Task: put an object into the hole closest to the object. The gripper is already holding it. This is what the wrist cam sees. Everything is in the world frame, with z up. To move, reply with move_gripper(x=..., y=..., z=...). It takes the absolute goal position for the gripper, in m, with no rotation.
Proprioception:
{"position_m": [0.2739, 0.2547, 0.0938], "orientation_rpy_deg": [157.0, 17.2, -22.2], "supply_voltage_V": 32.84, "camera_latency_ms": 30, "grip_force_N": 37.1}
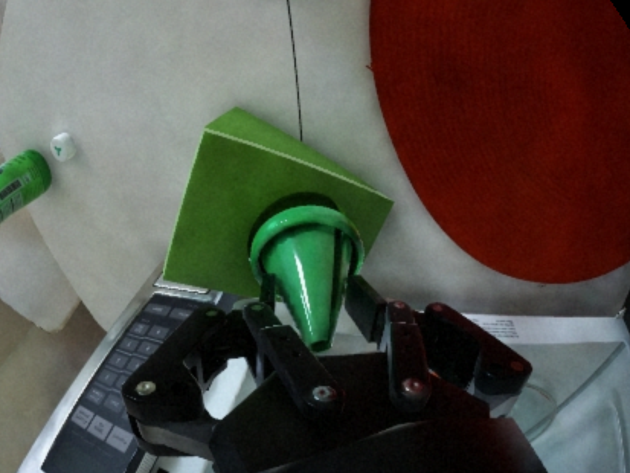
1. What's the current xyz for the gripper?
[0.2739, 0.2547, 0.0938]
